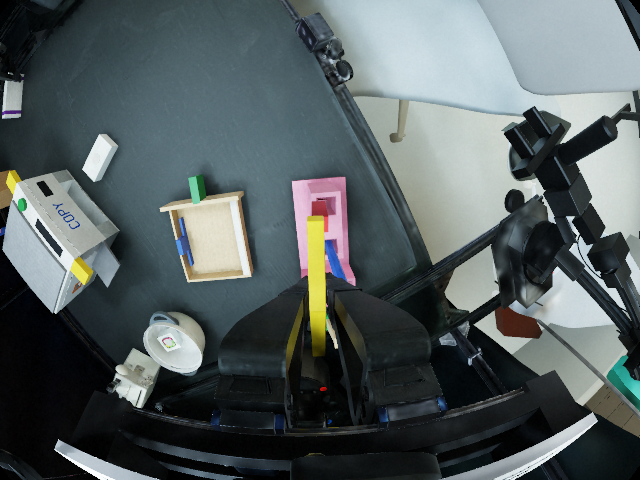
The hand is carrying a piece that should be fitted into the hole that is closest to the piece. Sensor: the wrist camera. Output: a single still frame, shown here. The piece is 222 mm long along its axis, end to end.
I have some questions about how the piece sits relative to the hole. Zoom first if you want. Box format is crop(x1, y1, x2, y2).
crop(250, 170, 350, 270)
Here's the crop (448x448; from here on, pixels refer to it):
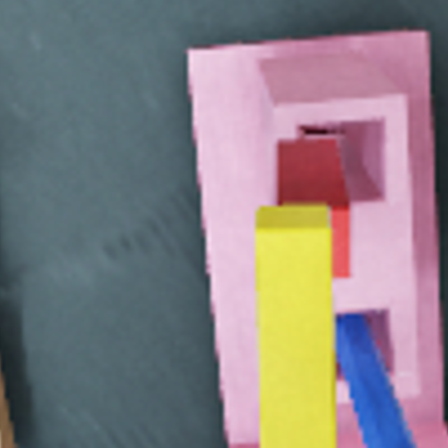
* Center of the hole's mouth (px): (344, 165)
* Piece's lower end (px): (306, 169)
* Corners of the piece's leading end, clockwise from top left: (275, 140), (336, 138), (337, 197), (276, 199)
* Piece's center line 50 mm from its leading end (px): (312, 230)
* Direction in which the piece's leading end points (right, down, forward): [-0.03, -0.37, 0.93]
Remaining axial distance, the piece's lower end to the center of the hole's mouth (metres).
Hard to tell from nearly end-on: probably 0.0000 to 0.0210 m. A look from the side would help.
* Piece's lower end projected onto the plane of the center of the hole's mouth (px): (302, 157)
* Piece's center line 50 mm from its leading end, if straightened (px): (327, 223)
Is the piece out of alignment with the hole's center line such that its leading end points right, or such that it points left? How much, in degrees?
Right, 4°
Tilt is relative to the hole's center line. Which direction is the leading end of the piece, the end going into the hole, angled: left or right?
right
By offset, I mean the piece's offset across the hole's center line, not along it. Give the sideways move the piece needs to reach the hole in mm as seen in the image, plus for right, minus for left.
+10.8 mm
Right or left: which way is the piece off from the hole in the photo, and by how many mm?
Left, 10.8 mm
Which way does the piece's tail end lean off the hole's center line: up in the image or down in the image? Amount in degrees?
Down, 1°
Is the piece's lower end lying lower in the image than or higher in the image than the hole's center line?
Higher
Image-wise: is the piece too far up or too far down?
Too far up
